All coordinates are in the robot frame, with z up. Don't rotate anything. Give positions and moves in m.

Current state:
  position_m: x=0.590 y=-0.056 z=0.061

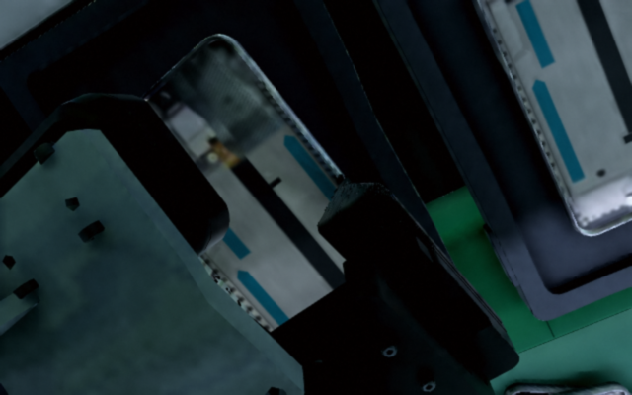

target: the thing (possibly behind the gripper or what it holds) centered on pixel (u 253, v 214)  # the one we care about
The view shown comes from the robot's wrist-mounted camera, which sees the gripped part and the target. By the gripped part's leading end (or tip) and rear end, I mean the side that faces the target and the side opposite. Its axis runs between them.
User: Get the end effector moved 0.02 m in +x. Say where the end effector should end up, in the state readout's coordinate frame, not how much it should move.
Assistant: x=0.610 y=-0.056 z=0.061
